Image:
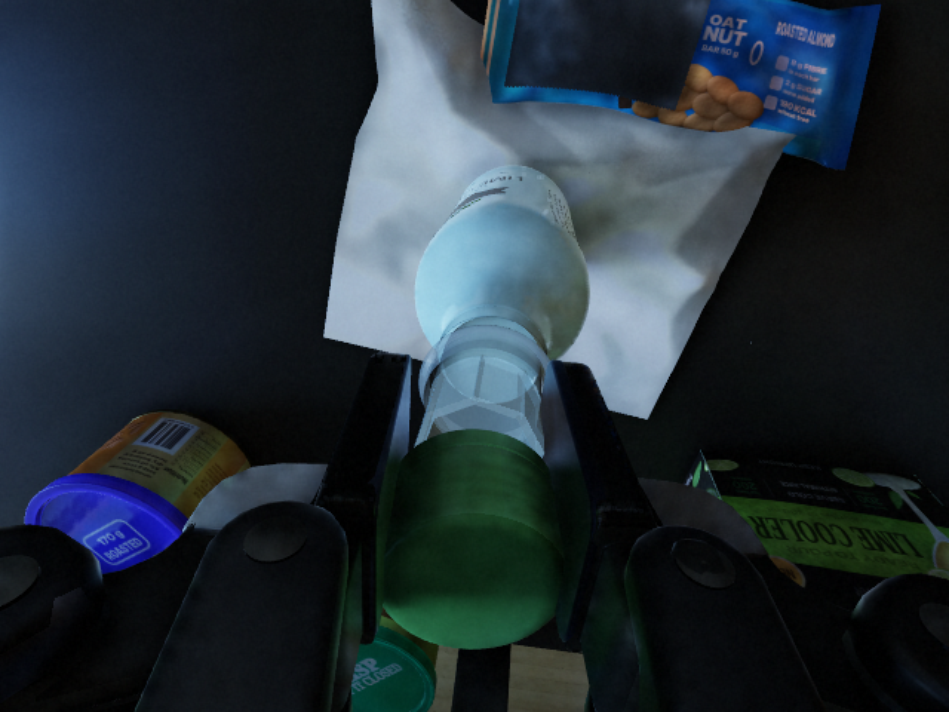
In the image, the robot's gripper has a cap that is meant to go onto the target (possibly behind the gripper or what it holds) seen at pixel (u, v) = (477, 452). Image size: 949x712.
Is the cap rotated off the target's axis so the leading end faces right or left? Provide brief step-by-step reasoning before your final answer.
Leading end at (472, 496)
10 mm back along its center line: (472, 546)
If it were straight, that would be at (465, 546)
The difference has a component of 7.0 px right
At about 7.16 px/mm, that's 7.0 / 7.16 = 1.0 mm
Its rear end leans asin(1.0 / 10) = 6° that way, so its leading end points left
So: left
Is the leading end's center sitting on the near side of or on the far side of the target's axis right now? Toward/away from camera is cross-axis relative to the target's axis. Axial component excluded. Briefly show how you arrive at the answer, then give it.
Leading end at (472, 496), target at (477, 452)
Gap along the axis ≈ 3.8 mm
Pushed straight on, it lands at (474, 480)
Its miss has a component of 28.0 px to the far side
Scale that way ≈ 4.89 px/mm
Offset = 28.0 / 4.89 = 5.7 mm
So: far side
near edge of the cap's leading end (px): (482, 428)
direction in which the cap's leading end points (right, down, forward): [0.00, -0.45, 0.89]
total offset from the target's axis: 5.7 mm
